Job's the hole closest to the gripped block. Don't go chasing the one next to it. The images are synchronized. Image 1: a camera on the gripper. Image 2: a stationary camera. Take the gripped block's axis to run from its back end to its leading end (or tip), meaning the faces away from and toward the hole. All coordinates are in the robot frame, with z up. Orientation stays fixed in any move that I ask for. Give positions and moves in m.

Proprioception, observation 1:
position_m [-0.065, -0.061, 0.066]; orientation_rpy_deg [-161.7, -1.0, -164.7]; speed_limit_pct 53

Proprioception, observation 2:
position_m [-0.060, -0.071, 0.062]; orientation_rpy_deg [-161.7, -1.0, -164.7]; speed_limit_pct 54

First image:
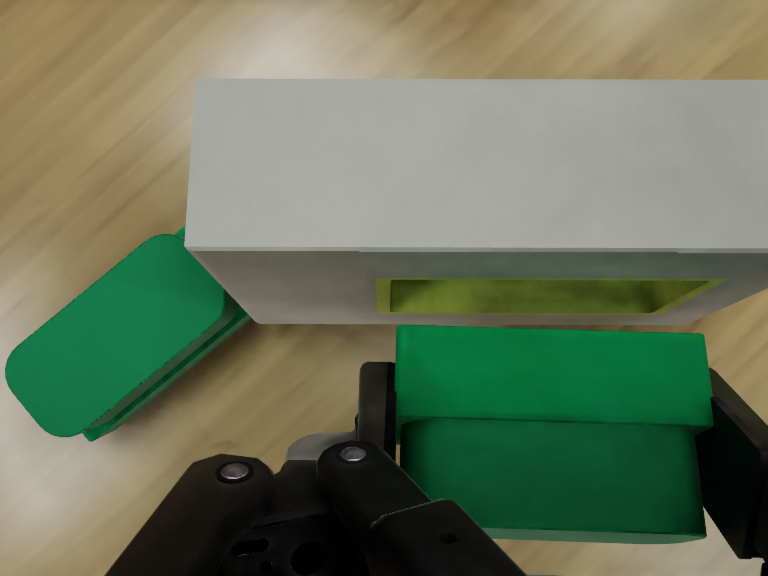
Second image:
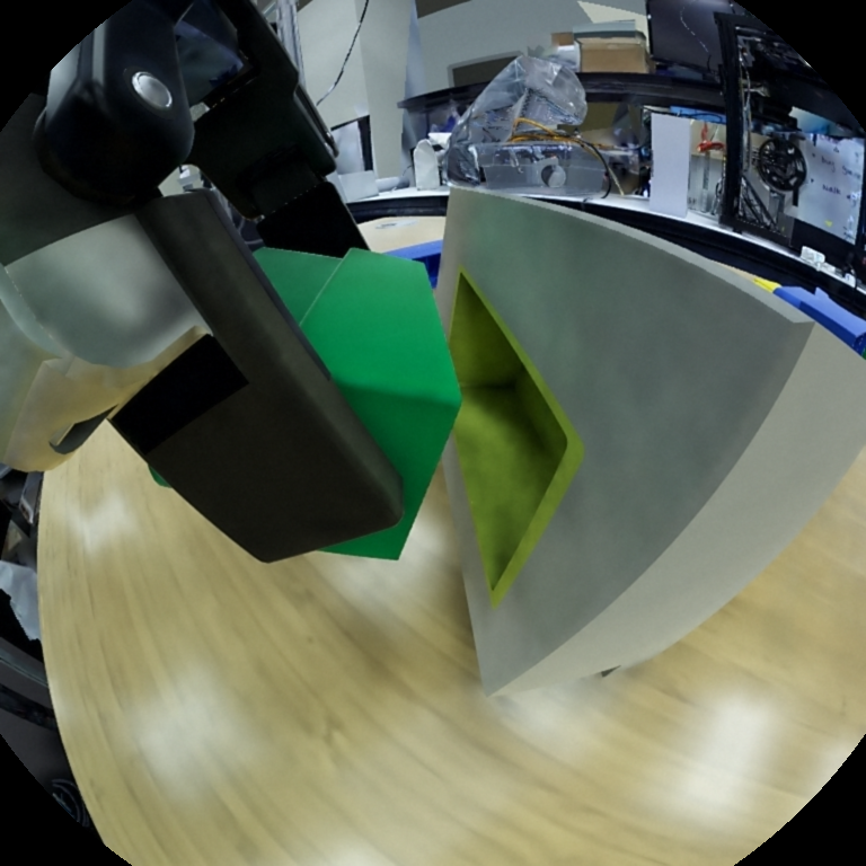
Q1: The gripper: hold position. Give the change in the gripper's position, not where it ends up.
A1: [0.000, 0.000, 0.000]
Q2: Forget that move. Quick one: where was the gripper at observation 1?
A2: [-0.065, -0.061, 0.066]
